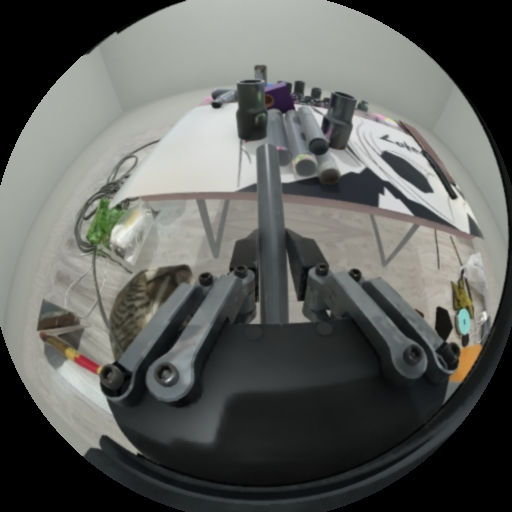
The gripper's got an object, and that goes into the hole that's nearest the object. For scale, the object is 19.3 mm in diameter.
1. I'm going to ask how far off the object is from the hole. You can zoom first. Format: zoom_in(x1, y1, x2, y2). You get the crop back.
zoom_in(190, 70, 350, 230)
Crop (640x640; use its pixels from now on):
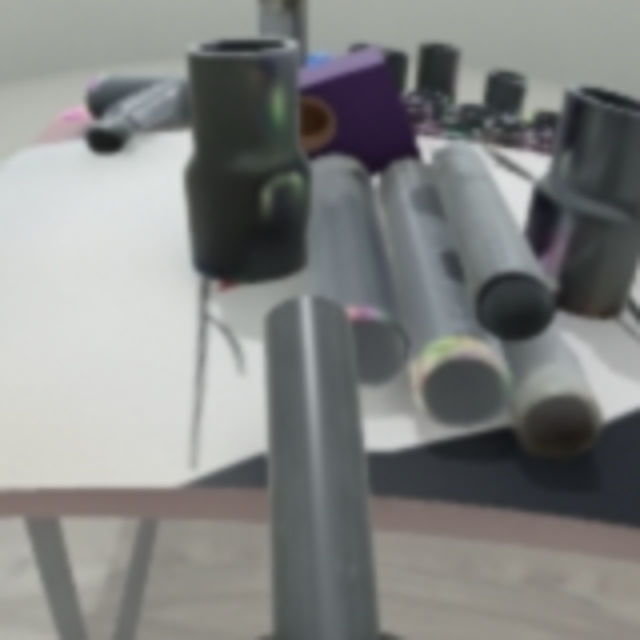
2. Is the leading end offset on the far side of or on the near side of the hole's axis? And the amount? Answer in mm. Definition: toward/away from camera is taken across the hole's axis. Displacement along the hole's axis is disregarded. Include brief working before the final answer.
Leading end at [307, 324], hole at [303, 124]
Gap along the axis ≈ 159.1 mm
Pushed straight in, it lands at [304, 126]
Its miss has a component of 2.4 px to the far side
Scale that way ≈ 2.22 px/mm
Offset = 2.4 / 2.22 = 1.1 mm
=> 1.1 mm to the far side
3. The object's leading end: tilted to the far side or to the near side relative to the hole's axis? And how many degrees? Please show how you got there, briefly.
If it were straight, the object would be seen about 32° from end-on
It's seen about 46° from end-on
Its rear end leans 46 - 32 = 14° to the far side, so its leading end points to the near side
=> 14 deg to the near side
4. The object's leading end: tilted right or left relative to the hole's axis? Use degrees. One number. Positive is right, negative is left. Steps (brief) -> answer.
Leading end at [307, 324]
50 mm back along its center line: [320, 515]
If it were straight, that would be at [307, 474]
The difference has a component of 13.1 px right
At about 5.5 px/mm, that's 13.1 / 5.5 = 2.4 mm
Its rear end leans asin(2.4 / 50) = 3° that way, so its leading end points left
=> -3
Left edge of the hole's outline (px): [277, 124]
